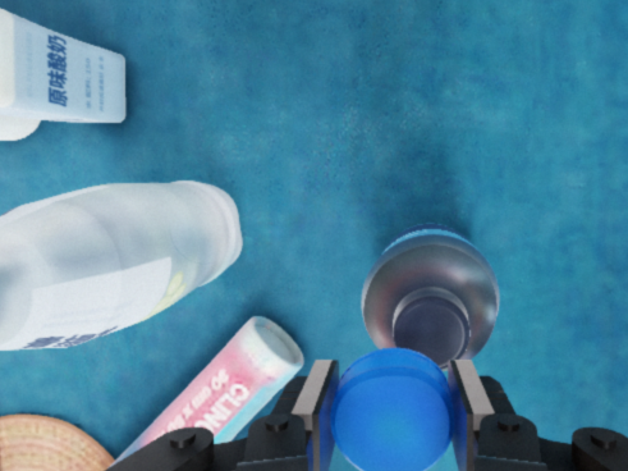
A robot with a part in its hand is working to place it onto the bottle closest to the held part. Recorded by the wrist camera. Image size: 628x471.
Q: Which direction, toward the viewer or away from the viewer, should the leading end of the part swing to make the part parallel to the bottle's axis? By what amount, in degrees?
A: 0°
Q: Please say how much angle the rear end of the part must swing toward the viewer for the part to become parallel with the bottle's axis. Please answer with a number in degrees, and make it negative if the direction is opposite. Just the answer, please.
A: 0
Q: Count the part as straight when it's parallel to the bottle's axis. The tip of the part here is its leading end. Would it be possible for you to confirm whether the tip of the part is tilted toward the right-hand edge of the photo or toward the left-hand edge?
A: It is tilted toward the left-hand edge.
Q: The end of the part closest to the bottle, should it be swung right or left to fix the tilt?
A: It should be swung right.
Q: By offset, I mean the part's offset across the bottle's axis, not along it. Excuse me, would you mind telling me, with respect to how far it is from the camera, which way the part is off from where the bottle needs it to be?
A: Too far from the camera
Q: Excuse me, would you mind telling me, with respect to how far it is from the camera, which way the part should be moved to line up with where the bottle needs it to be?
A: Nearer the camera
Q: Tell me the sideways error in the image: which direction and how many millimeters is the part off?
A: Left, 12 mm
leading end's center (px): (393, 399)
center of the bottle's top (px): (431, 335)
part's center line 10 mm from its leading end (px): (393, 416)
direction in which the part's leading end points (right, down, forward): [0.00, -0.09, 1.00]
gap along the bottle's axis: 30 mm
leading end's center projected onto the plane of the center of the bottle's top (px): (397, 362)
